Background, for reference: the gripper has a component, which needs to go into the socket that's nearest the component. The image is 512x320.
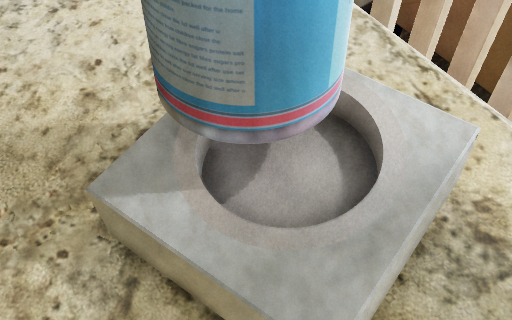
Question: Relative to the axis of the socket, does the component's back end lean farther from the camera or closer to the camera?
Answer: Farther

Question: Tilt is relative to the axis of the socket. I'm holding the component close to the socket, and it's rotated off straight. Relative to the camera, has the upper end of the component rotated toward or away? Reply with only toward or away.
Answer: away

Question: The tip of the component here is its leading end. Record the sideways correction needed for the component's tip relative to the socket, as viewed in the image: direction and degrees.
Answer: Right, 3.3°

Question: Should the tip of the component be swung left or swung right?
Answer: It should be swung right.

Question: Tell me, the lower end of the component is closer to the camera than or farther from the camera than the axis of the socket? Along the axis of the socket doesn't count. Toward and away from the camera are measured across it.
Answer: Farther

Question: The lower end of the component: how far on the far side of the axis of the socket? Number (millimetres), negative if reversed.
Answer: 21.0
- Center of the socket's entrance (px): (288, 145)
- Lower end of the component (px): (249, 82)
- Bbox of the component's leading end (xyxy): [158, 31, 339, 146]
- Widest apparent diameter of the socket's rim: 188 px
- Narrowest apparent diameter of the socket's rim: 149 px
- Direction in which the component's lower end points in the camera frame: [0.01, 0.69, 0.73]
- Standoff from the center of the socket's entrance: 15.2 mm
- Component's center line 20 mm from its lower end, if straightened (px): (245, 44)
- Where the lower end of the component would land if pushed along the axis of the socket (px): (251, 107)
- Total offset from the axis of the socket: 25.2 mm
